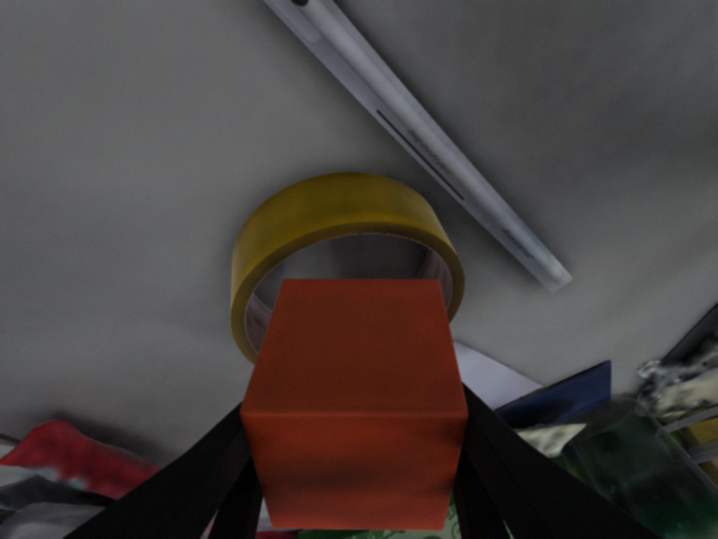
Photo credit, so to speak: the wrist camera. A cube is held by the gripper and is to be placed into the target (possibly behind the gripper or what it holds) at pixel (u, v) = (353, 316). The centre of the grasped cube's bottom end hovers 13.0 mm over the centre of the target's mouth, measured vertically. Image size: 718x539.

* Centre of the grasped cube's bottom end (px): x=361, y=337
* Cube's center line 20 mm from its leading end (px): x=360, y=384
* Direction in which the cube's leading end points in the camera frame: [0.01, -0.55, 0.83]
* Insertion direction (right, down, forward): [-0.20, -0.66, 0.73]
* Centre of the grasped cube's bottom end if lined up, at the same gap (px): x=360, y=344
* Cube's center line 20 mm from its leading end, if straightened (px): x=374, y=389
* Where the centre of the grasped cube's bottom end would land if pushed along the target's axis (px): x=354, y=309
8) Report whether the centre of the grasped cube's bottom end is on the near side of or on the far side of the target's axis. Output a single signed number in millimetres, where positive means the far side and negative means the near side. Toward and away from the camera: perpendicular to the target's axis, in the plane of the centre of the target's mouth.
-3
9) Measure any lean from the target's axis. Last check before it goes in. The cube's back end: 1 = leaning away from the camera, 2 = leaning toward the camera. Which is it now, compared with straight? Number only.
2
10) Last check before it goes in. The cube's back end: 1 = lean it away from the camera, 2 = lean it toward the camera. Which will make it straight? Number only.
1
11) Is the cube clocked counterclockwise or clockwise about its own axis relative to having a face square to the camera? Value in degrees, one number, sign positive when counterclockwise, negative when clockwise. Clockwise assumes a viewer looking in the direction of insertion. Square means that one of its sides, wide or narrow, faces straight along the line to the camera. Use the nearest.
1
